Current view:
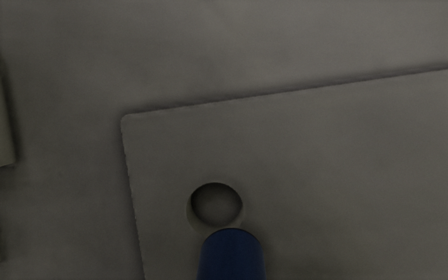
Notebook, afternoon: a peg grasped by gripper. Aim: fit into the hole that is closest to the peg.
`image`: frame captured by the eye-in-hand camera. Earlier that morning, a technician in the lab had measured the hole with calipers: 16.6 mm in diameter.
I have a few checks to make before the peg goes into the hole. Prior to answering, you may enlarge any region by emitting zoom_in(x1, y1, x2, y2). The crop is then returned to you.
zoom_in(140, 130, 290, 280)
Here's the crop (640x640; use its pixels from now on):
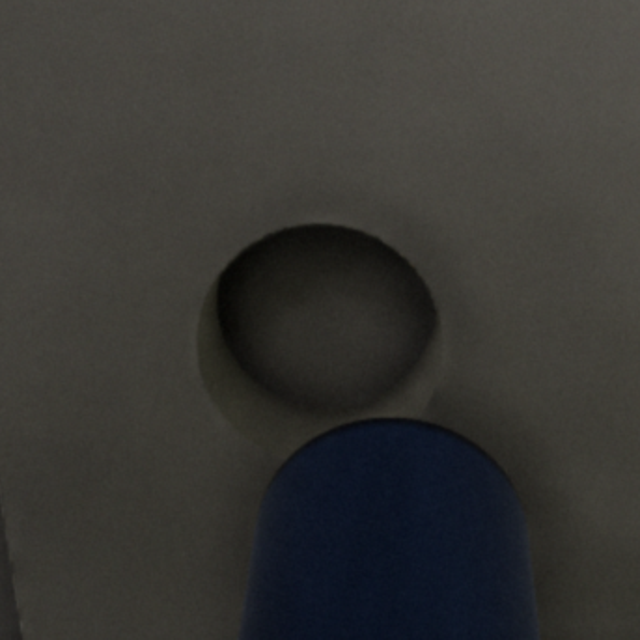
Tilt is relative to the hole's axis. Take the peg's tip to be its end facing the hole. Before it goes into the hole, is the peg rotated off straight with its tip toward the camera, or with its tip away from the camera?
It's rotated with its tip toward the camera.
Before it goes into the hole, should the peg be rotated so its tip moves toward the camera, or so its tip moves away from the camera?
It should be rotated so its tip moves away from the camera.
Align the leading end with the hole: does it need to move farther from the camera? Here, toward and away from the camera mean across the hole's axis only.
no
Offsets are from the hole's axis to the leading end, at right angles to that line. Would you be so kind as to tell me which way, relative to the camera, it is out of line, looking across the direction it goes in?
Away from the camera
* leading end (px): (391, 536)
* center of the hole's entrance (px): (319, 344)
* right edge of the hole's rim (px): (441, 354)
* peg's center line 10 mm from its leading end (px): (389, 636)
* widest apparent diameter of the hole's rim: 245 px
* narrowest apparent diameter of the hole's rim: 236 px
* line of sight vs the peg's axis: 31 degrees
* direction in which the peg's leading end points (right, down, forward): [0.03, -0.28, 0.96]
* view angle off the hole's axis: 15 degrees
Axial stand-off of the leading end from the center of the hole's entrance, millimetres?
Can't tell exactly when looking along the axis: about 13 to 27 mm. A look from the side would help.
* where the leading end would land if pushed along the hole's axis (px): (391, 436)
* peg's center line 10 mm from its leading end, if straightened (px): (391, 603)
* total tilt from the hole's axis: 11 degrees
